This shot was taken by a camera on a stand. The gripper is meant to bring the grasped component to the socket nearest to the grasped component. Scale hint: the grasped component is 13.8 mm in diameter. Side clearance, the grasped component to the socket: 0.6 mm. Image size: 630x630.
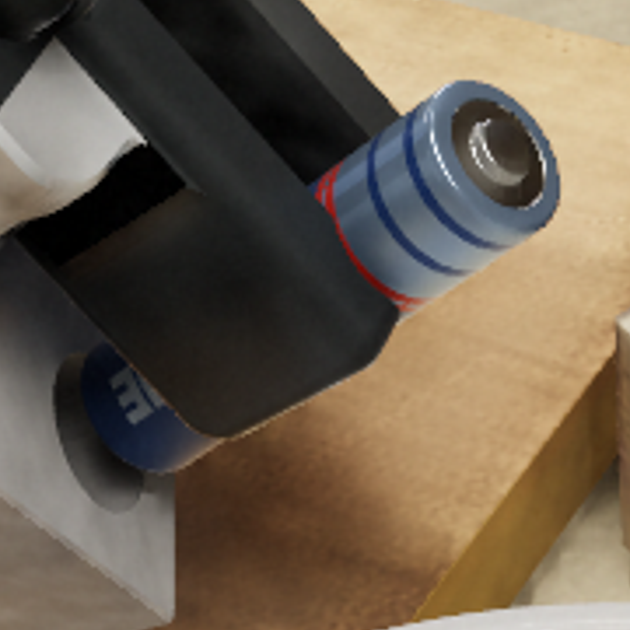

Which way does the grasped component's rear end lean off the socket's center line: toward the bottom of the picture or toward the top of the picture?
up
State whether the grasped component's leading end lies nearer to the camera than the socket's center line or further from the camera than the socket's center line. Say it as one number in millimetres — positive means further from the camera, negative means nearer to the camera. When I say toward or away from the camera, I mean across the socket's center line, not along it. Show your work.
Leading end at [139, 405], socket at [100, 432]
Gap along the axis ≈ 2.4 mm
Pushed straight in, it lands at [117, 412]
Its miss has a component of 22.9 px further from the camera
Scale that way ≈ 5.25 px/mm
Offset = 22.9 / 5.25 = 4.4 mm
Answer: 4.4
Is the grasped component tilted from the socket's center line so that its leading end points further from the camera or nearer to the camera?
further
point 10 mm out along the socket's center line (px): [195, 402]
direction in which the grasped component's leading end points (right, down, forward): [-0.55, 0.40, 0.73]
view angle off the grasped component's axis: 45 deg
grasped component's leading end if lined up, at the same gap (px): [122, 425]
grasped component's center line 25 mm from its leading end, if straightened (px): [383, 326]
